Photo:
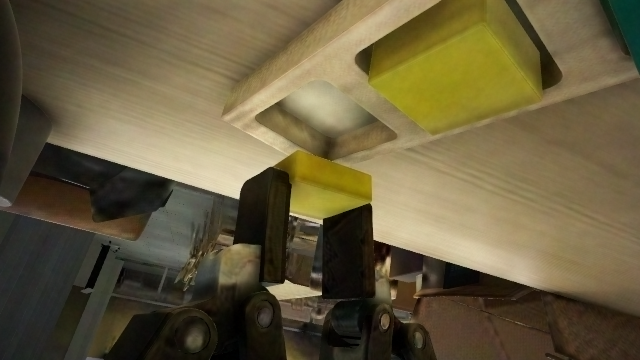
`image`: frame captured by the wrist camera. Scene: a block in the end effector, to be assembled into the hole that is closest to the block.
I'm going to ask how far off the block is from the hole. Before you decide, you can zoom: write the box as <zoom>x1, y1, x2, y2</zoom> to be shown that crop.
<zoom>180, 0, 480, 300</zoom>
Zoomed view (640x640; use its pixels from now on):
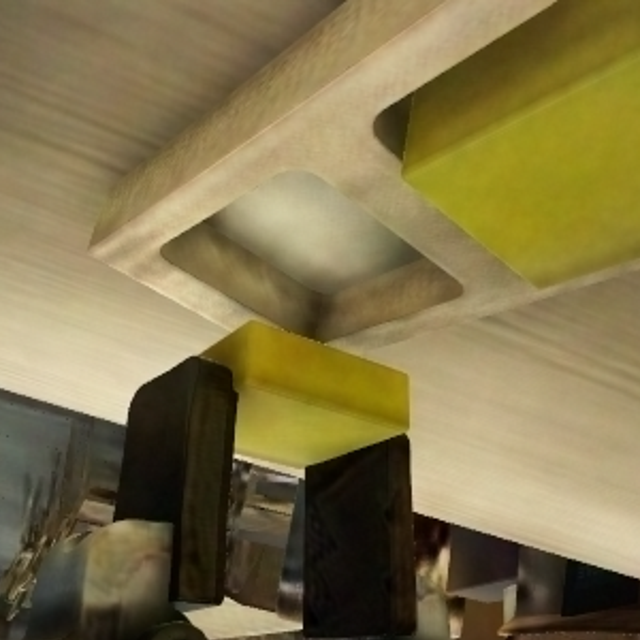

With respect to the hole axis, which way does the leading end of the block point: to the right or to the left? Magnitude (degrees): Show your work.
Leading end at (281, 375)
10 mm back along its center line: (278, 428)
If it were straight, that would be at (270, 427)
The difference has a component of 8.0 px to the right
At about 5.83 px/mm, that's 8.0 / 5.83 = 1.4 mm
Its back end leans asin(1.4 / 10) = 8° that way, so its leading end points to the left
=> 8 deg left

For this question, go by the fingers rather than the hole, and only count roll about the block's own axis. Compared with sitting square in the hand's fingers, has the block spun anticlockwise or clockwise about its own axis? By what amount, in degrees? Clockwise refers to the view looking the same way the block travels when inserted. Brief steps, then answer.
Across its leading end, its midline runs from (199, 349) to (353, 397)
Square in the fingers, that would run from (204, 346) to (347, 399)
So it's rolled about 5° anticlockwise
=> 5 deg anticlockwise

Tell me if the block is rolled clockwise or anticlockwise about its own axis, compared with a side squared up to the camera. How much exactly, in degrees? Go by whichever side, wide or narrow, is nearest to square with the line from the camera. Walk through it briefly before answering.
Across its leading end, its midline runs from (199, 349) to (353, 397)
Square to the camera, that would run from (188, 370) to (373, 380)
So it's rolled about 33° clockwise
=> 33 deg clockwise

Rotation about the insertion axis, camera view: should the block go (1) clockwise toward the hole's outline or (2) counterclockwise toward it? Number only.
1

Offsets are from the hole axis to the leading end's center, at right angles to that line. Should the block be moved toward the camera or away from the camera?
toward the camera

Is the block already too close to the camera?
No
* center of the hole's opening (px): (308, 272)
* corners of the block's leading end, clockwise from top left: (157, 378), (251, 315), (412, 372), (303, 419)
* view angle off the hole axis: 59 deg
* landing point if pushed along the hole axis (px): (296, 304)
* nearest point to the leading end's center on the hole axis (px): (292, 348)
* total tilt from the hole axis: 8 deg
